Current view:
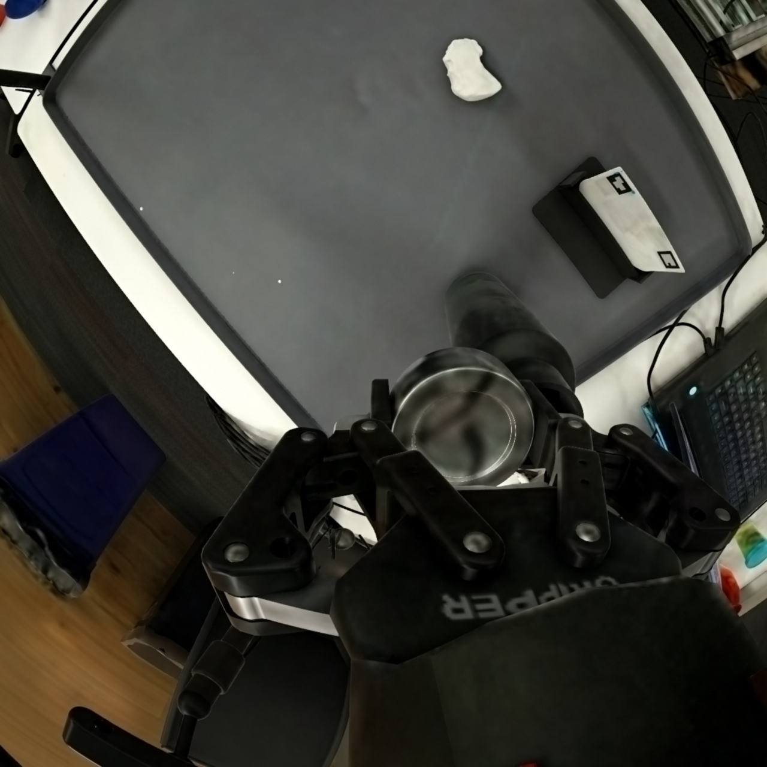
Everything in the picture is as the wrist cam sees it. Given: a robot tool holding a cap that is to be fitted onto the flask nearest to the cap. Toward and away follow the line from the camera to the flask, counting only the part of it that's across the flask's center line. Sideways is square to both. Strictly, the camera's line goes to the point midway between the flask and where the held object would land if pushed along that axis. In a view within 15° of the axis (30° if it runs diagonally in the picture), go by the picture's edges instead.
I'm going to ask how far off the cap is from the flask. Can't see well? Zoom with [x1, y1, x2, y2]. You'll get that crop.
[220, 180, 630, 590]
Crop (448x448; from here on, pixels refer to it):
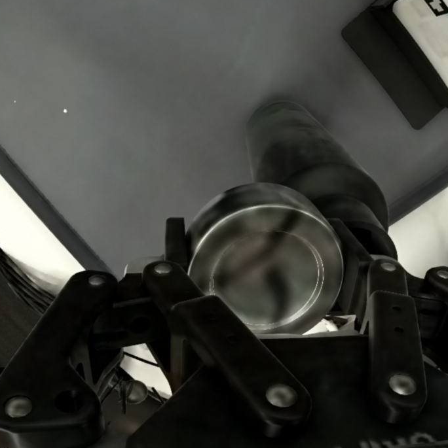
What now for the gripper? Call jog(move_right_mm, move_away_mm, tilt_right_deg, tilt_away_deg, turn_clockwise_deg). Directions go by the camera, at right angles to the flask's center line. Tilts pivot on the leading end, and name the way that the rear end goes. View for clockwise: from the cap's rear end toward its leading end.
jog(33.2, 31.0, -7, -1, 0)
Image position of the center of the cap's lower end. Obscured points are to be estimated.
(256, 253)
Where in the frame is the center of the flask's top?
(346, 272)
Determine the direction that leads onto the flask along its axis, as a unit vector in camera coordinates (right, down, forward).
[0.10, -0.42, 0.90]
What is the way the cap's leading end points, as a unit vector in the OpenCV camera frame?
[-0.01, -0.39, 0.92]
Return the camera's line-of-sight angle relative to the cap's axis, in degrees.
29.2°
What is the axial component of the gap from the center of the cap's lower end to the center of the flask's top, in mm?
14.5 mm
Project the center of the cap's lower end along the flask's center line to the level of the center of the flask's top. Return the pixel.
(254, 236)
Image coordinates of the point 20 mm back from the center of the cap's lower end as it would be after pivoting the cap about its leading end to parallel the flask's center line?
(260, 281)
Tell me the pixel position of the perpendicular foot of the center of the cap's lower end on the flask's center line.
(354, 290)
